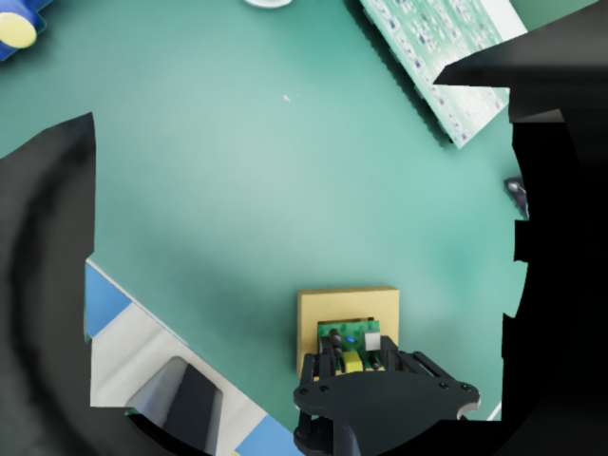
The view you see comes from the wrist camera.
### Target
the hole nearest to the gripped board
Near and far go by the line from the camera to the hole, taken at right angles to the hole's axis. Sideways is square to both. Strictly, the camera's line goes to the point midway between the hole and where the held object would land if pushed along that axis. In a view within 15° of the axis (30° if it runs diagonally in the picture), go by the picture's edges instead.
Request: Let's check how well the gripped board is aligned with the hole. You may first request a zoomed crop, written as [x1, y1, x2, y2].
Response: [300, 290, 410, 400]
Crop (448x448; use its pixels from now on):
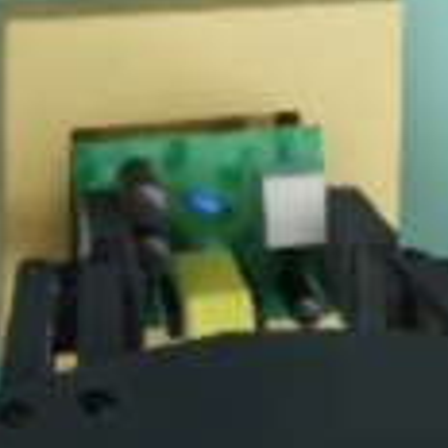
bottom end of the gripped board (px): [201, 226]
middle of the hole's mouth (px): [187, 211]
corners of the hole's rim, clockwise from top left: [70, 129], [300, 110], [297, 288], [68, 316]
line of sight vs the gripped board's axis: 26 deg
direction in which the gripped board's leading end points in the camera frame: [-0.02, 0.02, 1.00]
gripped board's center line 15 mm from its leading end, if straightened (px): [235, 267]
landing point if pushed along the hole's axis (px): [186, 208]
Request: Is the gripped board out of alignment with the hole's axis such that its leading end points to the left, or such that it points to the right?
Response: right
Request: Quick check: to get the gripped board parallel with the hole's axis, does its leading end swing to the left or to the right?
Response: left
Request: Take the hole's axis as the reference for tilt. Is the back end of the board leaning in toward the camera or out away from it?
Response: toward
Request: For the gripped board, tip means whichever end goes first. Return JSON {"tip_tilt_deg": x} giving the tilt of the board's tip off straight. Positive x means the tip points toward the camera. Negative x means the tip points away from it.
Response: {"tip_tilt_deg": -9}
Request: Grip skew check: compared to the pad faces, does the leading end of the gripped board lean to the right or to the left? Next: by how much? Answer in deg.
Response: 0 deg
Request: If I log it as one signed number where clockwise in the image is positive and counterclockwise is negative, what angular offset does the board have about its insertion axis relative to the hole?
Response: -4°
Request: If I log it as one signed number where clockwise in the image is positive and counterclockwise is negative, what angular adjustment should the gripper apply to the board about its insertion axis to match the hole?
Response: 4°
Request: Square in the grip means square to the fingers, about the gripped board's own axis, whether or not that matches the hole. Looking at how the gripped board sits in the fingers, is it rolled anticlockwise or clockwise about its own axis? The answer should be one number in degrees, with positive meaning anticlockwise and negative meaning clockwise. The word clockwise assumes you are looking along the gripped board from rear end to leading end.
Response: 3
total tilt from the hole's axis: 12 deg
